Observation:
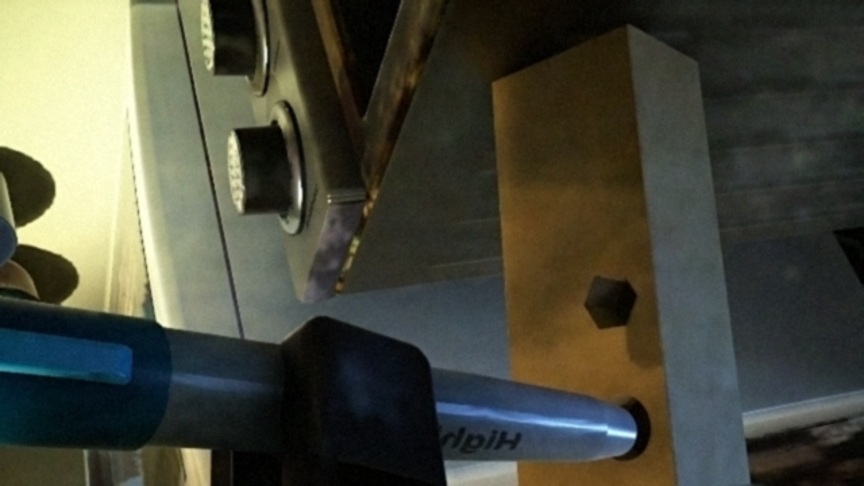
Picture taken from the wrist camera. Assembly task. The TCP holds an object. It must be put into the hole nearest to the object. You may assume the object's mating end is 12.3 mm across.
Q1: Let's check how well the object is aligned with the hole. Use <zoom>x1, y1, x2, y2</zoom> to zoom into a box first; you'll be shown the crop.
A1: <zoom>390, 106, 770, 486</zoom>
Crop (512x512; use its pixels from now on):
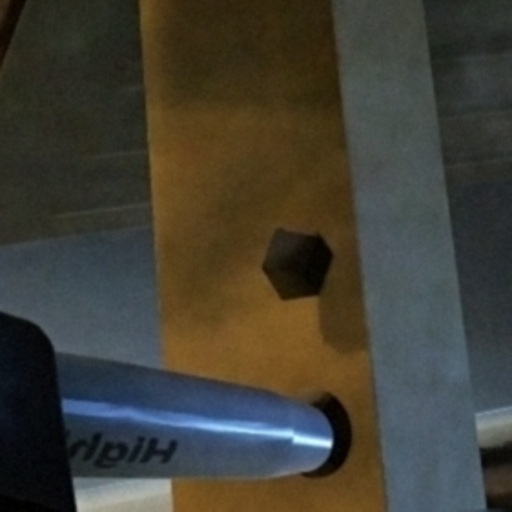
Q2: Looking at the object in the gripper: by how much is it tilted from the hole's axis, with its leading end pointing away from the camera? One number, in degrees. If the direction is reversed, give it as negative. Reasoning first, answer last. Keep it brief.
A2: If it were straight, the object would be seen about 34° from end-on
It's seen about 35° from end-on
Its tail end leans 35 - 34 = 1° away from the camera, so its leading end points toward the camera
Final answer: -1
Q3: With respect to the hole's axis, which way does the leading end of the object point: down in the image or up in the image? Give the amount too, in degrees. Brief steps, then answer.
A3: Leading end at x=306, y=438
30 mm back along its center line: x=169, y=424
If it were straight, that would be at x=172, y=439
The difference has a component of 15.1 px up in the image
At about 8.07 px/mm, that's 15.1 / 8.07 = 1.9 mm
Its tail end leans asin(1.9 / 30) = 4° that way, so its leading end points down in the image
Final answer: down, 4 degrees
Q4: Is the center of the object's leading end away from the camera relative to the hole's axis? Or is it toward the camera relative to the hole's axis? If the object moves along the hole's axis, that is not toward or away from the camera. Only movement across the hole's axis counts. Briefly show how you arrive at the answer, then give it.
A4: Leading end at x=306, y=438, hole at x=312, y=432
Gap along the axis ≈ 12.6 mm
Pushed straight in, it lands at x=353, y=437
Its miss has a component of 40.7 px toward the camera
Scale that way ≈ 5.65 px/mm
Offset = 40.7 / 5.65 = 7.2 mm
Final answer: toward
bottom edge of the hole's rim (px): x=315, y=478
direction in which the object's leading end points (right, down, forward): [0.72, 0.20, 0.67]
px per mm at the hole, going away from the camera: 5.5
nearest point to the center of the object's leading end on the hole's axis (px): x=264, y=433
